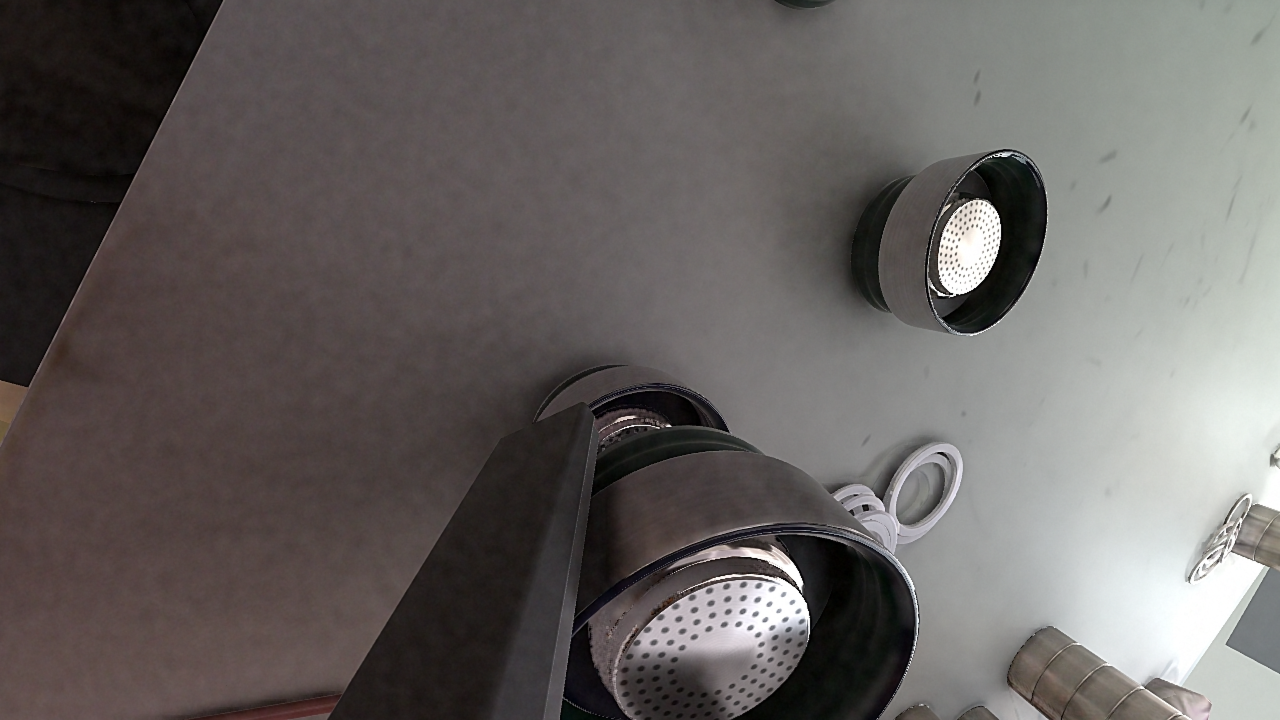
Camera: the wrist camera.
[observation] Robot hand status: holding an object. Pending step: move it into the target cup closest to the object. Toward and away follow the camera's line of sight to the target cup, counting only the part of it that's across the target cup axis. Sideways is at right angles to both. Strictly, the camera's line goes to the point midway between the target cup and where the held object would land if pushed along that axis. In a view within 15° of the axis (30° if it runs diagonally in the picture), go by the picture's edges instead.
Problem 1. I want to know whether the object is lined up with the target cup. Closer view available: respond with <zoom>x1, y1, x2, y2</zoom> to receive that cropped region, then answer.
<zoom>180, 90, 810, 720</zoom>
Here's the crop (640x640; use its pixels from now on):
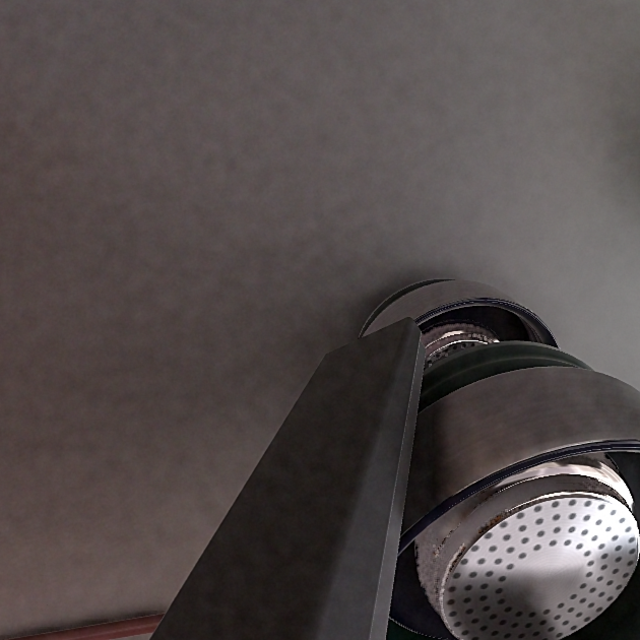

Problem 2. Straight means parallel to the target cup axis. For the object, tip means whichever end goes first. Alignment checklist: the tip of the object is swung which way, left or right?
right

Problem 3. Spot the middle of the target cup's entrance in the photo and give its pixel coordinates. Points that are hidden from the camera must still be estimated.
(469, 405)

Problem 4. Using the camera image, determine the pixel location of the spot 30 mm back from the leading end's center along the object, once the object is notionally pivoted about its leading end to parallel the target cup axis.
(568, 563)

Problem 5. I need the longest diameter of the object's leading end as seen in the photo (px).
255 px

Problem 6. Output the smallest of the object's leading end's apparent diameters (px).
194 px

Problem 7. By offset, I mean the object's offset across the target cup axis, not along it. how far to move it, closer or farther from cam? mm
farther, 6.8 mm

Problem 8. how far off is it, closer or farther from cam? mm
closer, 6.8 mm

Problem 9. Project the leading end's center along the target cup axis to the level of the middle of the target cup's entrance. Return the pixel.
(455, 392)

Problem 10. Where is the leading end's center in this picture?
(495, 452)

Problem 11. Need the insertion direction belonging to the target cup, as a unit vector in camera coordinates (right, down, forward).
[-0.36, -0.26, 0.90]

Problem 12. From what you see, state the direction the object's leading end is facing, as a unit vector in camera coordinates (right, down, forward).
[-0.22, -0.32, 0.92]

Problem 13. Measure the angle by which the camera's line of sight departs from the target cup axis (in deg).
39°

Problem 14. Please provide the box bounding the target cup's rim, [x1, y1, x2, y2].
[360, 303, 561, 497]

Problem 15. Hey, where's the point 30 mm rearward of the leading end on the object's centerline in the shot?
(545, 578)

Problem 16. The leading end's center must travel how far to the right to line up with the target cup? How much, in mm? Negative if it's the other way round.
1.4
